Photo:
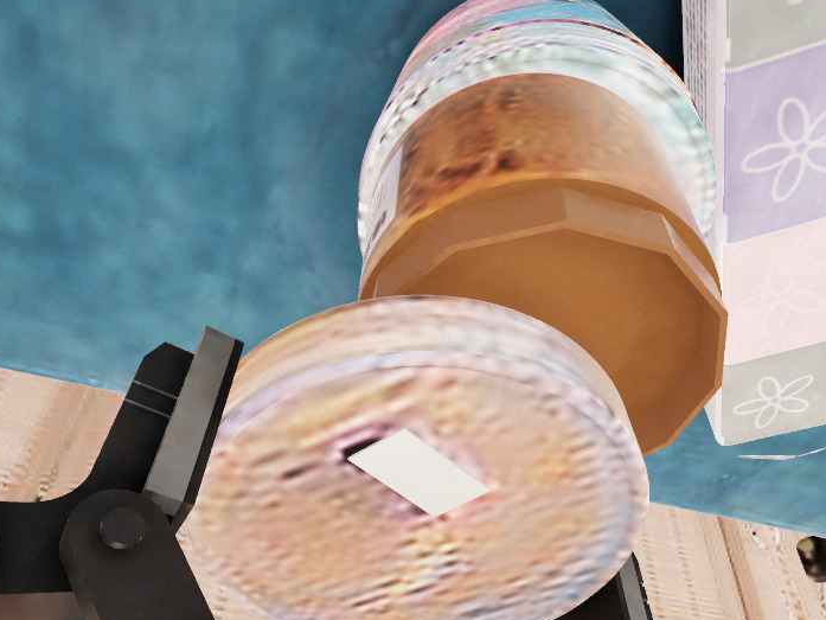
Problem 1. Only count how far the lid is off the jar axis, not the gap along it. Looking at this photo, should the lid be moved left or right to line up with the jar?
It should be moved right.
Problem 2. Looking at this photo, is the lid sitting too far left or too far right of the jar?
It's sitting too far left.
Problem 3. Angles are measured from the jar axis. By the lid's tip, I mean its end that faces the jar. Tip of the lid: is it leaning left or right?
Left.
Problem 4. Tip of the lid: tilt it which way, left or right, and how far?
4° to the right
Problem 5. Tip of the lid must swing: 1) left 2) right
2
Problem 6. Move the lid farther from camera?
No
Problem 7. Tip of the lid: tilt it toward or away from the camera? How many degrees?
Toward, 6°
